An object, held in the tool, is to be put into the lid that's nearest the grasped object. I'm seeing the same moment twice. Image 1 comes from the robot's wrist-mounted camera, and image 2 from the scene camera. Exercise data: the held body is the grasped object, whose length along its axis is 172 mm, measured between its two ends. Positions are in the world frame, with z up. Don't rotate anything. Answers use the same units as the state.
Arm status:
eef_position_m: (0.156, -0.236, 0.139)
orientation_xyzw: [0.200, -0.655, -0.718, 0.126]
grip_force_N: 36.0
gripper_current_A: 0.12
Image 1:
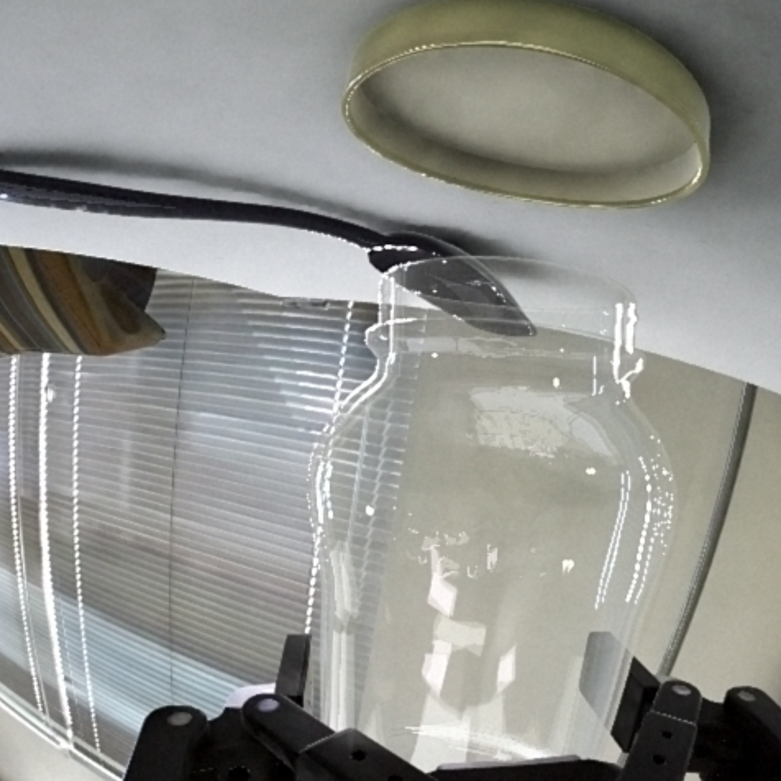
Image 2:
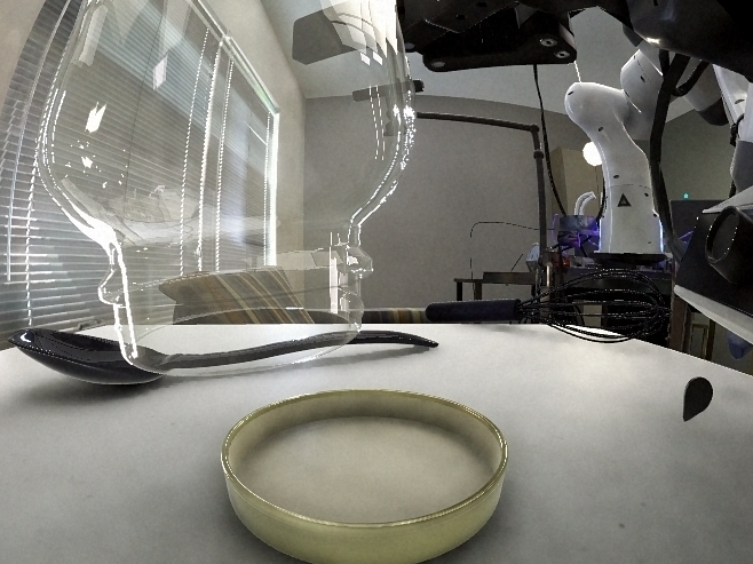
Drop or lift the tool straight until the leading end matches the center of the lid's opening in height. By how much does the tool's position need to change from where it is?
(0.000, 0.000, -0.023)
